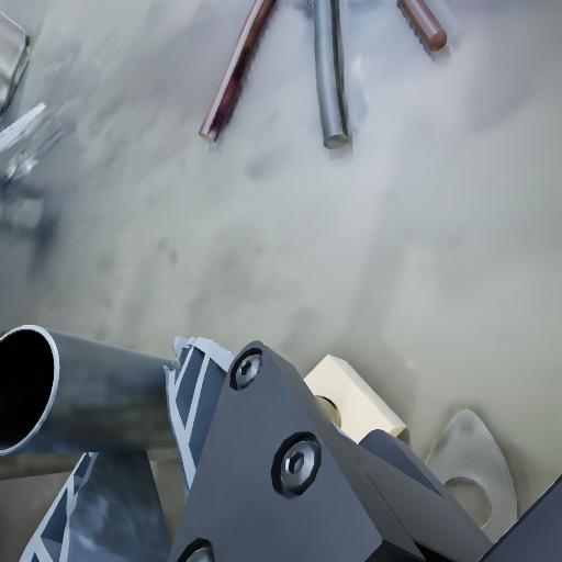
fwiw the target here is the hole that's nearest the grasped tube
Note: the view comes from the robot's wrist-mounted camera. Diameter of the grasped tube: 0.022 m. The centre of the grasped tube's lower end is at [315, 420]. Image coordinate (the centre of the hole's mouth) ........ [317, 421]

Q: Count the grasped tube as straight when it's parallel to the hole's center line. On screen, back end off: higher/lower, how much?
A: Higher, 2°
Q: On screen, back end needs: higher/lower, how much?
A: Lower, 2°
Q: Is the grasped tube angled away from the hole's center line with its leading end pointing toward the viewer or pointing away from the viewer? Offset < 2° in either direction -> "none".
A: none
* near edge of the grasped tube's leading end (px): [337, 420]
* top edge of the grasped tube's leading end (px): [315, 397]
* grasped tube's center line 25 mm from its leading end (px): [296, 418]
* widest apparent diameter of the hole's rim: 53 px
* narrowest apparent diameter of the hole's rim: 47 px
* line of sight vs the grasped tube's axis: 20°
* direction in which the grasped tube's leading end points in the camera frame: [0.40, 0.32, 0.86]
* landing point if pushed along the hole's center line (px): [317, 420]
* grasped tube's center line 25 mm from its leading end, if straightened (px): [295, 420]
